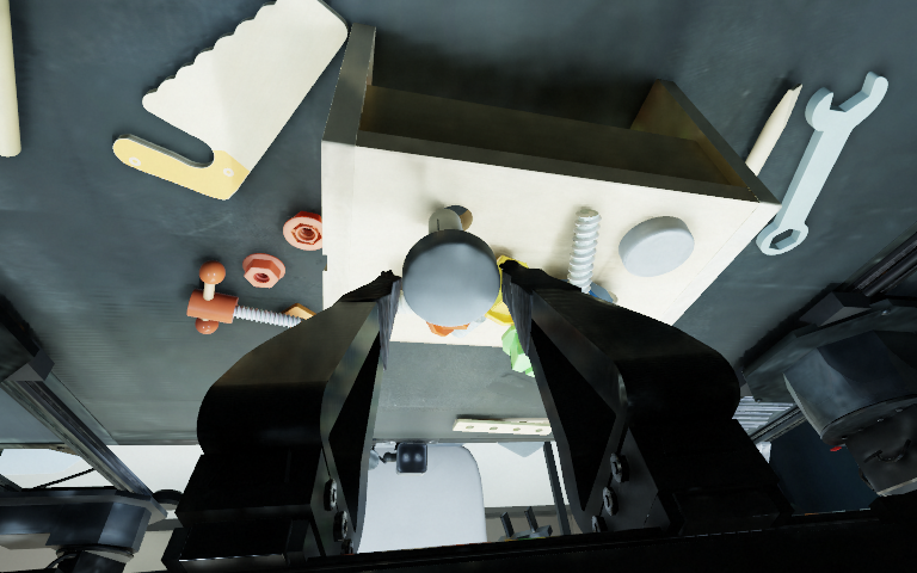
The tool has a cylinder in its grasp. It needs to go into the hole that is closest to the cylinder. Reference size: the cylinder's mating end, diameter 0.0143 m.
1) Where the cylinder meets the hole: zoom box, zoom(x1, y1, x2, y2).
zoom(330, 160, 530, 360)
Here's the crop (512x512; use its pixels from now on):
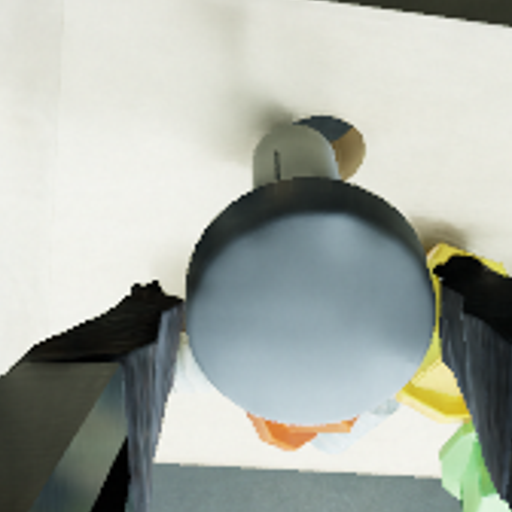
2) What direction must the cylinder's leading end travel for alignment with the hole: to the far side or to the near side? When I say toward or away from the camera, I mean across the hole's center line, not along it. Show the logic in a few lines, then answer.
Leading end at (293, 163), hole at (319, 153)
Gap along the axis ≈ 4.1 mm
Pushed straight in, it lands at (291, 147)
Its miss has a component of 8.5 px to the near side
Scale that way ≈ 4.5 px/mm
Offset = 8.5 / 4.5 = 1.9 mm
Answer: Far side
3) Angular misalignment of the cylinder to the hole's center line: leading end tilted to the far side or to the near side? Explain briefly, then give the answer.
Leading end at (293, 163)
50 mm back along its center line: (310, 306)
If it were straight, that would be at (315, 398)
The difference has a component of 76.6 px to the near side
At about 4.71 px/mm, that's 76.6 / 4.71 = 16.3 mm
Its rear end leans asin(16.3 / 50) = 19° that way, so its leading end points to the far side
Answer: Far side
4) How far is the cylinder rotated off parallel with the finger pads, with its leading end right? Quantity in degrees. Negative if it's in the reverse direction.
0
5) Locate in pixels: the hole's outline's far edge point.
(322, 188)
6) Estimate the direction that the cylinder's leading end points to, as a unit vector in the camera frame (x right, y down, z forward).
[-0.07, -0.50, 0.87]
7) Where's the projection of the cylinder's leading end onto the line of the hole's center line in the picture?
(321, 168)
